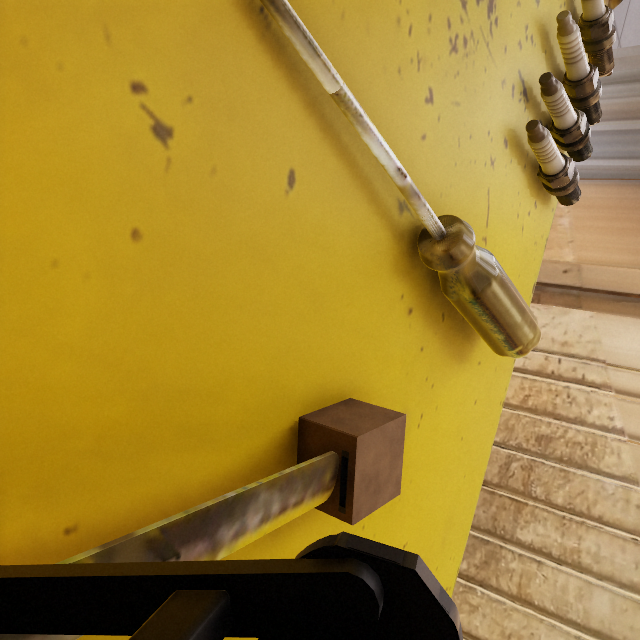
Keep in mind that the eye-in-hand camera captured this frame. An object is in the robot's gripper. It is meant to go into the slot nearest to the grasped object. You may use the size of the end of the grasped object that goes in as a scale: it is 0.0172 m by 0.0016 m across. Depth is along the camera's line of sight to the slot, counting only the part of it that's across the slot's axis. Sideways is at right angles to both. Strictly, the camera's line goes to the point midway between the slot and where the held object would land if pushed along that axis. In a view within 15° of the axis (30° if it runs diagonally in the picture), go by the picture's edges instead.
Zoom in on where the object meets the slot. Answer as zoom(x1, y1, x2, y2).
zoom(160, 380, 380, 600)
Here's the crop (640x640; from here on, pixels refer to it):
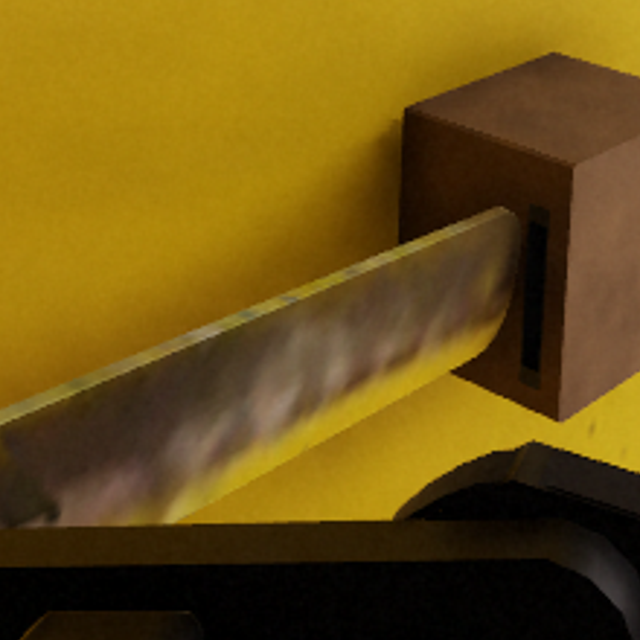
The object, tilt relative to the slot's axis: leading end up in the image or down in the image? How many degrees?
down, 1.1 degrees
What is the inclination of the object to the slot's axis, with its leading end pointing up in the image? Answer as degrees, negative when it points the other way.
-1.1
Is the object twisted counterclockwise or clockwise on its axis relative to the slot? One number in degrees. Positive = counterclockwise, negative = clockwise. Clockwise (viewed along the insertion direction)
-3.6
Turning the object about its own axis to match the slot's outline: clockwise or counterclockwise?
counterclockwise
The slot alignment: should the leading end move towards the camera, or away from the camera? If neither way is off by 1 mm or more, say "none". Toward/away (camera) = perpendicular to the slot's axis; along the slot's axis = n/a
none
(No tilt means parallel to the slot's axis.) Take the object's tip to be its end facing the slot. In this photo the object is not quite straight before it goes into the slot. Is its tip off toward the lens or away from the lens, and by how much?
Away from the lens, 11.5°
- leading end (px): (511, 269)
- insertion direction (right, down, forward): [0.63, -0.12, 0.77]
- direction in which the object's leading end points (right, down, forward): [0.50, 0.00, 0.86]
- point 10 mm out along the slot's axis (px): (480, 326)
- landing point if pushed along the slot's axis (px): (517, 266)
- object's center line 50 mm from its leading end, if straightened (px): (184, 440)
